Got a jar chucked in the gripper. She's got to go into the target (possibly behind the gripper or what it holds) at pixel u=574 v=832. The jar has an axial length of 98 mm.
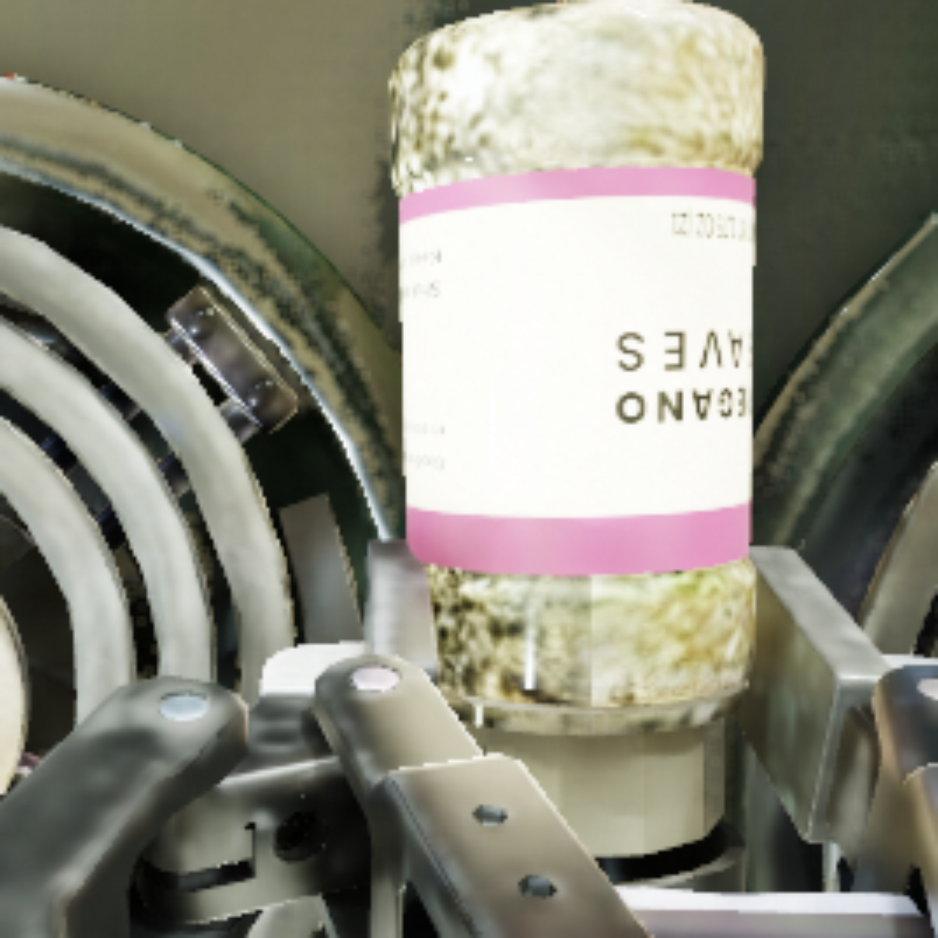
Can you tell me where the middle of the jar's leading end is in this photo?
(575, 804)
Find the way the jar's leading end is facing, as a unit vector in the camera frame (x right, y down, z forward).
[0.03, 0.99, 0.13]
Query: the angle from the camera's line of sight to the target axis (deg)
72.8
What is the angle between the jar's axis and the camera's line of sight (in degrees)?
70.6
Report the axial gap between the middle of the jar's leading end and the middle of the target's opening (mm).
4.0
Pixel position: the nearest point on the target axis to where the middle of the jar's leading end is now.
(574, 804)
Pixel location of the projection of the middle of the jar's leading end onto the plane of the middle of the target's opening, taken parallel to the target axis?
(576, 833)
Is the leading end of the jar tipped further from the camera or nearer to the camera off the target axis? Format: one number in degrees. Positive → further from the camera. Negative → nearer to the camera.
3.5
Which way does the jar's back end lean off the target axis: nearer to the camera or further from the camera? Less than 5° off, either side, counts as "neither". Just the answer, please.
neither
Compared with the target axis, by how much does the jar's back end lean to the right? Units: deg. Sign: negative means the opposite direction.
0.9
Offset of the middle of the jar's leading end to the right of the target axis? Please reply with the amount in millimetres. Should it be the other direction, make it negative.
0.2
